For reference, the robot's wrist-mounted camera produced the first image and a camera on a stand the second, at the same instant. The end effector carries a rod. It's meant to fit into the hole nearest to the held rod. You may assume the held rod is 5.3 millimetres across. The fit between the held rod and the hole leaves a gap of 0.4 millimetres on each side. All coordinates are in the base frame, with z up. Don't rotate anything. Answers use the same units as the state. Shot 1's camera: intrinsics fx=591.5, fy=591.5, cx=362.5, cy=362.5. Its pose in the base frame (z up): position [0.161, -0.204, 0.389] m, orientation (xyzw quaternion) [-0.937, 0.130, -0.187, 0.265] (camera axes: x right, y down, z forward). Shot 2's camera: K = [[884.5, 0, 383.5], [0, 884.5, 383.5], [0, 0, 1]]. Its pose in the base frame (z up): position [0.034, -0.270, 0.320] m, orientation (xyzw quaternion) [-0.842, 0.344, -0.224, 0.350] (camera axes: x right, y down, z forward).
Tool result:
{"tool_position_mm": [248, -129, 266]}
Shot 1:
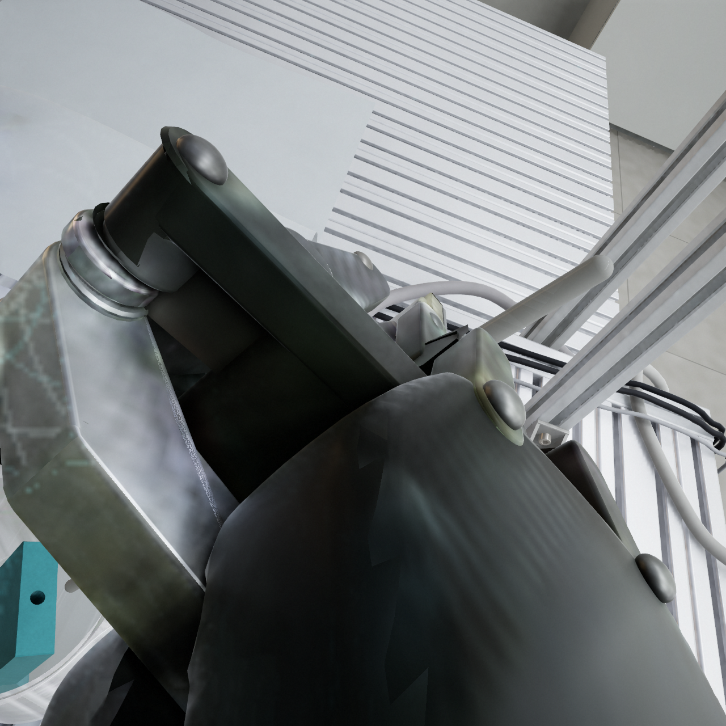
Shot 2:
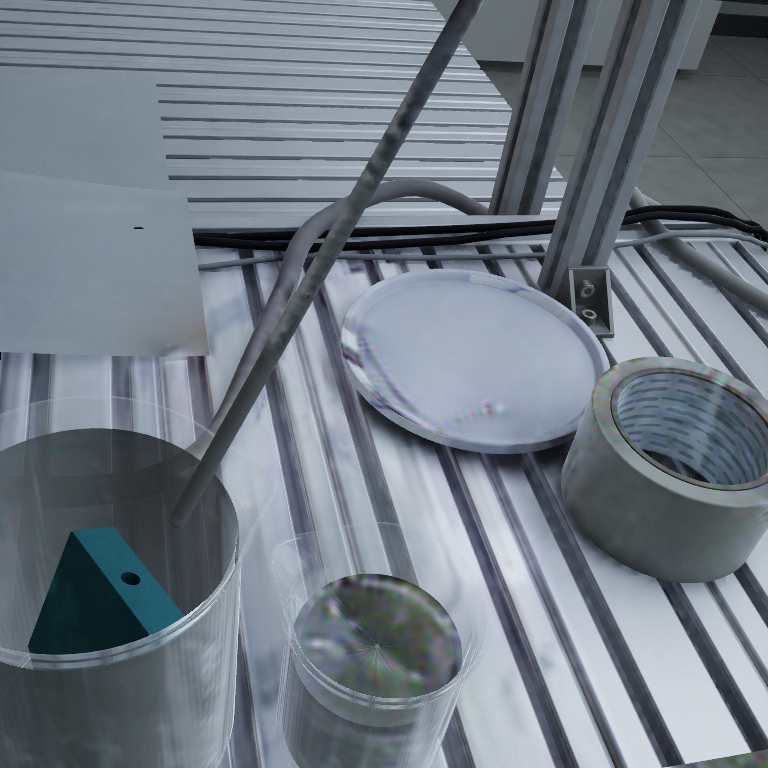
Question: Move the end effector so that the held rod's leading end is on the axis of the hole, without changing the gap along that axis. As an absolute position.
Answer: [244, -125, 268]
